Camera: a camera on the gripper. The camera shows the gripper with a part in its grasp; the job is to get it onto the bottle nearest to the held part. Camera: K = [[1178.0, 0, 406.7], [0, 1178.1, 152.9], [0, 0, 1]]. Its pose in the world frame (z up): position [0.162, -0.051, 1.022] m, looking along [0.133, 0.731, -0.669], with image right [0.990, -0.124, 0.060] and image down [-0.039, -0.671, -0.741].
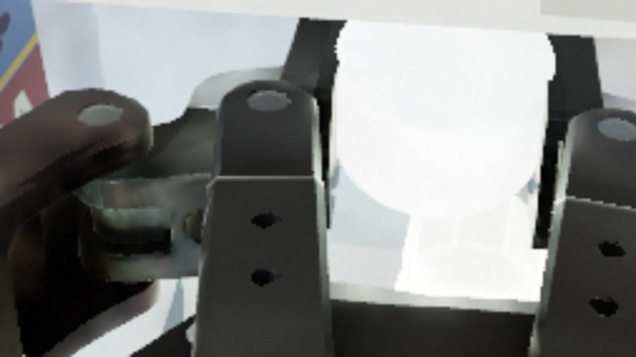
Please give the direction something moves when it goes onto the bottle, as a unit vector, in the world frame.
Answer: [0.00, 0.00, -1.00]
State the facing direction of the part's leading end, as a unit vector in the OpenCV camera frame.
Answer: [-0.05, 0.65, 0.76]
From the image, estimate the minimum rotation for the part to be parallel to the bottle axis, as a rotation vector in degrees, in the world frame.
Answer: [-7, 1, 0]
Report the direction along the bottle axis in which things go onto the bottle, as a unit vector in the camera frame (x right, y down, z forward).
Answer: [-0.06, 0.74, 0.67]
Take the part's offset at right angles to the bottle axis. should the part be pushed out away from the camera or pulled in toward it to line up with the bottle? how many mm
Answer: pushed out away from the camera, 3 mm
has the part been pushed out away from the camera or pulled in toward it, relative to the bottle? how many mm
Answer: pulled in toward the camera, 3 mm
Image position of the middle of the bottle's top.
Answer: (479, 240)
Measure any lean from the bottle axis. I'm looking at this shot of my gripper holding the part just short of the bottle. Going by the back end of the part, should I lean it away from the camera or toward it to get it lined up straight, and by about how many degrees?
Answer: Away from the camera, 7°
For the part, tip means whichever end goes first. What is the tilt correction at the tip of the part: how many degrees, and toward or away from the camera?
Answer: 7° toward the camera
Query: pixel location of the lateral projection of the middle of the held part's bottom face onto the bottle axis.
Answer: (496, 129)
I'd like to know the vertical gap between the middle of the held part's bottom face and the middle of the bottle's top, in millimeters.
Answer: 24 mm
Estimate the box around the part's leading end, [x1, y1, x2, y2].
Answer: [332, 61, 540, 218]
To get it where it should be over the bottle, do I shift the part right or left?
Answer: right
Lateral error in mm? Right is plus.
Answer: -8 mm
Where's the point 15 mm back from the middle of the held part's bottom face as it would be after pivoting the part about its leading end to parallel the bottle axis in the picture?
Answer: (445, 53)
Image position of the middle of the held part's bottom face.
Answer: (437, 135)
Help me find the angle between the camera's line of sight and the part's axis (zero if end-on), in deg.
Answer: 42°
